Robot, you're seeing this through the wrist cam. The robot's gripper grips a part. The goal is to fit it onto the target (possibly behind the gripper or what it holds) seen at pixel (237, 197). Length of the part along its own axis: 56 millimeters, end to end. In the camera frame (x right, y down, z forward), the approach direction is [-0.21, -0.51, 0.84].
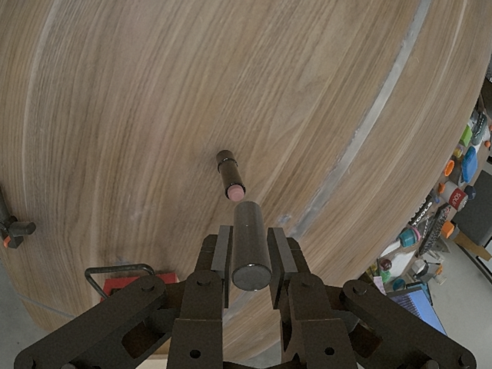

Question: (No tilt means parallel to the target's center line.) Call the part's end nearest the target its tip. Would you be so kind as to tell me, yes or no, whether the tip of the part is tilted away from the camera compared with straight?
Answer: Yes

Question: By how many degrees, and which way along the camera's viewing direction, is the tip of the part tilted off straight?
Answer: 10° away from the camera

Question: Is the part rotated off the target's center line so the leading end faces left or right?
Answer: right

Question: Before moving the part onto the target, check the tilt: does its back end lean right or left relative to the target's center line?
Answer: left

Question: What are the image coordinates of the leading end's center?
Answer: [247, 213]

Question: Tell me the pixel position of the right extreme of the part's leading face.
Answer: [261, 210]

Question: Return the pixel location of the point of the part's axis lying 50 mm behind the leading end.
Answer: [251, 268]

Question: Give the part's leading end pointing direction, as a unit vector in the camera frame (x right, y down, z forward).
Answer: [-0.03, -0.39, 0.92]

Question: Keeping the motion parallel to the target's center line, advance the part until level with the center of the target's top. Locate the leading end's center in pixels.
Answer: [241, 196]

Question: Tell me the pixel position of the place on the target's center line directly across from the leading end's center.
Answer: [242, 213]
